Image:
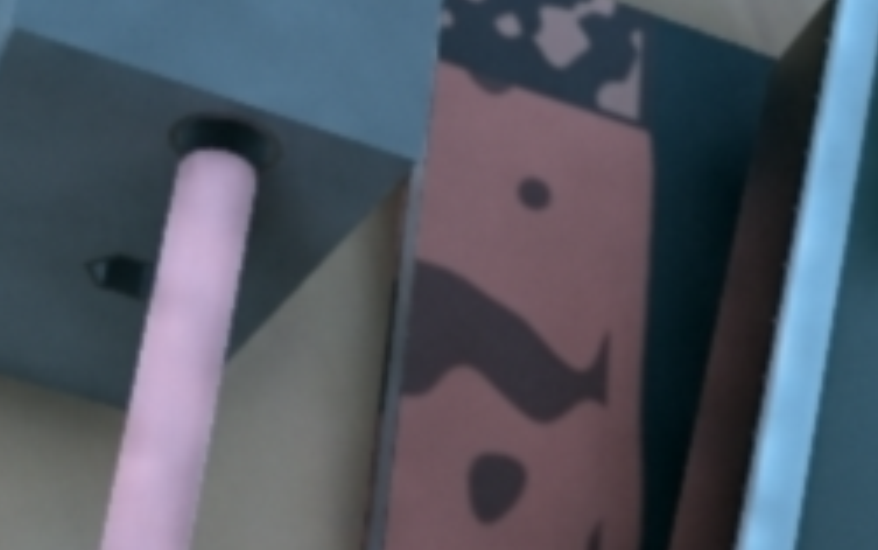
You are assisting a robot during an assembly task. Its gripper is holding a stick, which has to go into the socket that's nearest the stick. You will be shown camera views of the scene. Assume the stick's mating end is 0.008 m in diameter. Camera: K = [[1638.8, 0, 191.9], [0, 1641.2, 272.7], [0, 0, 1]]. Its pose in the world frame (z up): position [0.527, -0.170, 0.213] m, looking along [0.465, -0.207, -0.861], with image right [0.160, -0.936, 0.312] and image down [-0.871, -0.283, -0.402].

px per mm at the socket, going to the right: 9.7
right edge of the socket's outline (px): (271, 153)

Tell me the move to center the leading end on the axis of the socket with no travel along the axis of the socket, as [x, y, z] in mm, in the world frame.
[0.0, -0.1, 0.4]
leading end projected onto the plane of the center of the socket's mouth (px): (222, 146)
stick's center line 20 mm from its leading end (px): (184, 345)
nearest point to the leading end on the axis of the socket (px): (222, 158)

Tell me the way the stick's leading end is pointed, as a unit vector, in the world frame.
[0.98, 0.03, 0.18]

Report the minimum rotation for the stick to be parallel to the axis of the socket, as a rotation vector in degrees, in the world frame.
[0, 11, -2]

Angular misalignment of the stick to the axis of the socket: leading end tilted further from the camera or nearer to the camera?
nearer
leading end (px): (220, 159)
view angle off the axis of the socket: 58 degrees

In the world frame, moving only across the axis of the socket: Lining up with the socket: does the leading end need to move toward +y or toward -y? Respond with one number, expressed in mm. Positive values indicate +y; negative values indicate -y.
-0.1
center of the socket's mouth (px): (225, 144)
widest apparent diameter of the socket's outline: 93 px
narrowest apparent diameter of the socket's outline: 50 px

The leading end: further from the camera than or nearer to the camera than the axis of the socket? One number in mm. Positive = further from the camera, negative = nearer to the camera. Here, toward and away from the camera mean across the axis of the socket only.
0.4
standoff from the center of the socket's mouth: 1.6 mm
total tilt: 11 degrees
